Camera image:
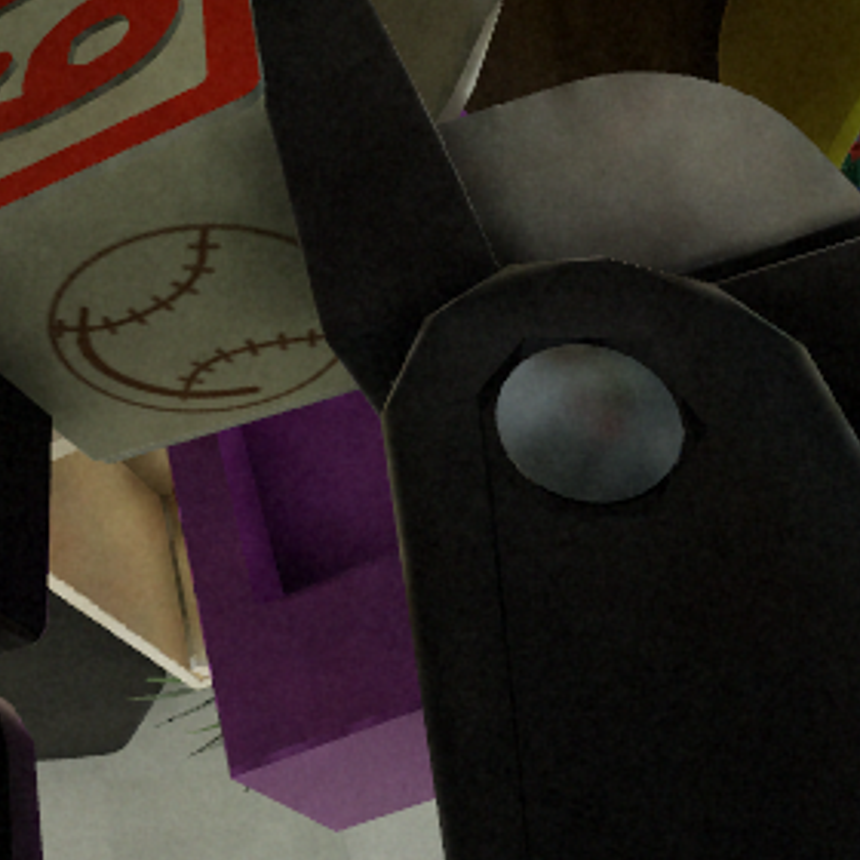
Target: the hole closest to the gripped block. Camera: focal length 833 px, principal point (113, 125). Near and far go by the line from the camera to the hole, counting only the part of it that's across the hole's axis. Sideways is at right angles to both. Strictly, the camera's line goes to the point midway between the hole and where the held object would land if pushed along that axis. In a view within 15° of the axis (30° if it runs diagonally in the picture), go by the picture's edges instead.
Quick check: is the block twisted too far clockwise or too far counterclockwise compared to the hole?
clockwise

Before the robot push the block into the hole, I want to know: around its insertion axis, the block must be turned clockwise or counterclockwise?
Counterclockwise

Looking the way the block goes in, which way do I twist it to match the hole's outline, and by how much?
Counterclockwise, 9.5°

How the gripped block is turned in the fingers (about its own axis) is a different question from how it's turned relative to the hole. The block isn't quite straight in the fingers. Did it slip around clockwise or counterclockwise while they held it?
It slipped around clockwise, 2.1 degrees.

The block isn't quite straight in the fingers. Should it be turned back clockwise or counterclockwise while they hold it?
It should be turned back counterclockwise, 2.1 degrees.

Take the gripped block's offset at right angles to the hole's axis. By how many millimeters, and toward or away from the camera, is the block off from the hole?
8.9 mm toward the camera.

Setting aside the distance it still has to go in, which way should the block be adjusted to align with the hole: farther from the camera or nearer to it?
Farther
